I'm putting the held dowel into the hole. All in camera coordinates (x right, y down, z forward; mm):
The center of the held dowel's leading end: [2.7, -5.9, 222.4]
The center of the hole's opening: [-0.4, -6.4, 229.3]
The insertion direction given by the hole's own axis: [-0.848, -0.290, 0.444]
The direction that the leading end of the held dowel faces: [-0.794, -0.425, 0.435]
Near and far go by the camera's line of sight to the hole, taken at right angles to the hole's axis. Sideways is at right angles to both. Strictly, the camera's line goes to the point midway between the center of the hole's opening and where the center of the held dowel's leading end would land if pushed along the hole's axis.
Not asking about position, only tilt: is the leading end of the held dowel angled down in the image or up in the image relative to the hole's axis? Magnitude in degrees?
8.4 deg up

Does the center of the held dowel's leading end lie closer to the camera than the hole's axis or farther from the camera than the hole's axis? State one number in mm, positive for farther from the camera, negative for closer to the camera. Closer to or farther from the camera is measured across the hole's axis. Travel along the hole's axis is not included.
-4.8

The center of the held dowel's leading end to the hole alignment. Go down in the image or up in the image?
down
